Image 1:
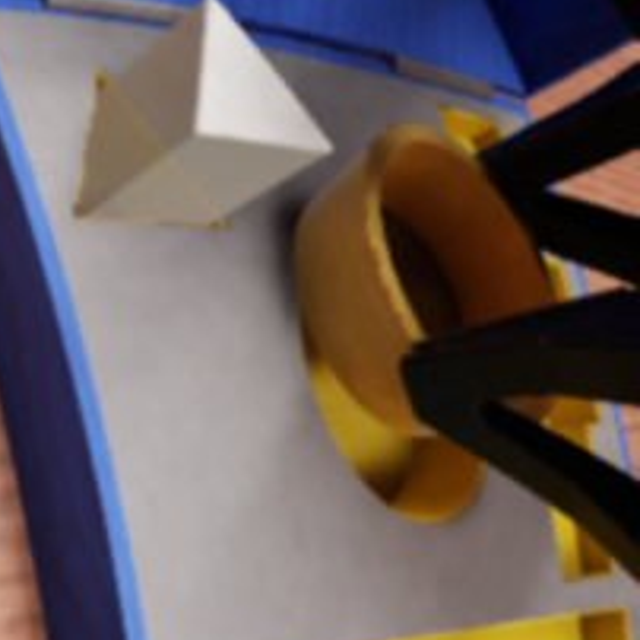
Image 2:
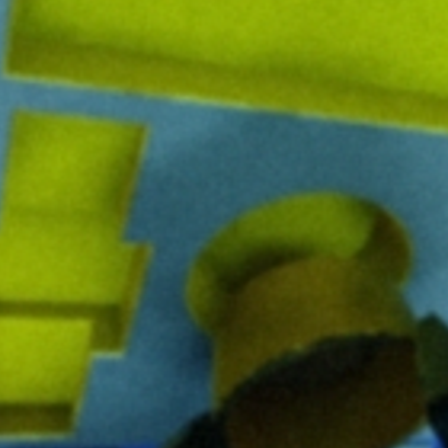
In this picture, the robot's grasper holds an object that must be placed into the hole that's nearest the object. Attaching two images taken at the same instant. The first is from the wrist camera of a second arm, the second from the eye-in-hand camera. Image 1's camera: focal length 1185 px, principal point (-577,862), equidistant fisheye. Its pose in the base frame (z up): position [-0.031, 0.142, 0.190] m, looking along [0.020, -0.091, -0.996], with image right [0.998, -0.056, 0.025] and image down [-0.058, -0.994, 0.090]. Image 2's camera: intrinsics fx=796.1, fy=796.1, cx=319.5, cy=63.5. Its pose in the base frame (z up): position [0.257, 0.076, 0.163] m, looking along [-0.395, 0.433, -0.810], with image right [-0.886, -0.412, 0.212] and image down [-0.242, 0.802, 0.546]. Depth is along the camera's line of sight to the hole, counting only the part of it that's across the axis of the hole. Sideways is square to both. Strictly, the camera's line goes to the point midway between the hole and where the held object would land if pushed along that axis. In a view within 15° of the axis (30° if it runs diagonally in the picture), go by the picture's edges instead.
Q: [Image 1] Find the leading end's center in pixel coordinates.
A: (383,311)
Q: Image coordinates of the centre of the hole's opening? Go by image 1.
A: (402,374)
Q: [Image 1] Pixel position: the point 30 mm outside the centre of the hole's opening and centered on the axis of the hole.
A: (510,338)
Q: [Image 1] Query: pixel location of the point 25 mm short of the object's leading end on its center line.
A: (469,273)
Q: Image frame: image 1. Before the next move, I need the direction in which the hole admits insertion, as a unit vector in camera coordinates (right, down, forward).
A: [-0.03, -0.09, 1.00]
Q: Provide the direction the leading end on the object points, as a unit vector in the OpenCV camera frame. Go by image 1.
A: [0.00, -0.08, 1.00]
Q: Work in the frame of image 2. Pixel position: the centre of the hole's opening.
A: (303,280)
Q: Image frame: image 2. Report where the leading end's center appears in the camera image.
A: (309,321)
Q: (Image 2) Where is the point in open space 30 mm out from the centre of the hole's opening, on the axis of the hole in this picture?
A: (329,382)
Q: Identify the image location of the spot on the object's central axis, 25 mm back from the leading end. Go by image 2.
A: (332,408)
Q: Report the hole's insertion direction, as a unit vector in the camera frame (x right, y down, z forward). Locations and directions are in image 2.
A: [-0.21, -0.55, 0.81]
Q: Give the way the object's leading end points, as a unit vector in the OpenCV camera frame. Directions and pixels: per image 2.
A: [-0.22, -0.56, 0.80]
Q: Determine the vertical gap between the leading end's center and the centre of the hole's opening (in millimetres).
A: 3 mm
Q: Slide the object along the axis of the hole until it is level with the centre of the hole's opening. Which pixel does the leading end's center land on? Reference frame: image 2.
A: (307,312)
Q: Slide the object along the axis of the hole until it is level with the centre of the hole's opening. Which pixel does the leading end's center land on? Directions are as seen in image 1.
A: (373,315)
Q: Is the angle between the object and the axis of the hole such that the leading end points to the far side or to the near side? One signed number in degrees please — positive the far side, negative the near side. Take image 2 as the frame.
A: -1
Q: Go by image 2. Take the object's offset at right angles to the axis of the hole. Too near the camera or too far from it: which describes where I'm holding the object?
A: Too far from it.
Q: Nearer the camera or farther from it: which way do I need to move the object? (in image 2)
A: Nearer the camera.
